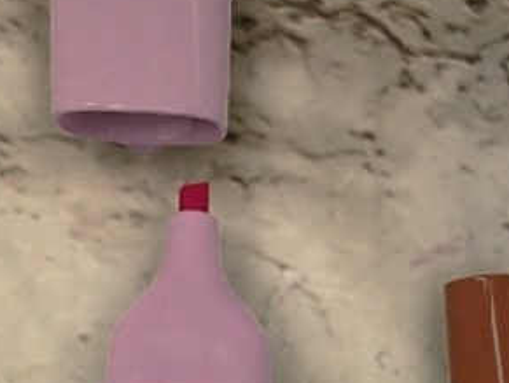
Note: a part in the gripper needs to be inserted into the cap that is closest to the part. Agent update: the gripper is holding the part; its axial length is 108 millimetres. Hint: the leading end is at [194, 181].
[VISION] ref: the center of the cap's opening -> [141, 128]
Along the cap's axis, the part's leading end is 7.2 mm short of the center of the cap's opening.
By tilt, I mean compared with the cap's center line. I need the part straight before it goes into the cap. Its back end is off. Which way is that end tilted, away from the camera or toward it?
Toward the camera.

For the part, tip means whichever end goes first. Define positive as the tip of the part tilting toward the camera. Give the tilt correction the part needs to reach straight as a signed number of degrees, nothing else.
12

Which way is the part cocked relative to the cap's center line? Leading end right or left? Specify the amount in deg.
right, 1°

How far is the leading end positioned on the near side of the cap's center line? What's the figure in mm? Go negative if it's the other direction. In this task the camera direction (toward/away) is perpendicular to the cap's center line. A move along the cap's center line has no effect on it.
2.3

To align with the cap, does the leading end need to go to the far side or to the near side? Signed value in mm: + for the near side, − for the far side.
-2.3
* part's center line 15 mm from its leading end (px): [191, 286]
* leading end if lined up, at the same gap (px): [141, 182]
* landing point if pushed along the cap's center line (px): [195, 126]
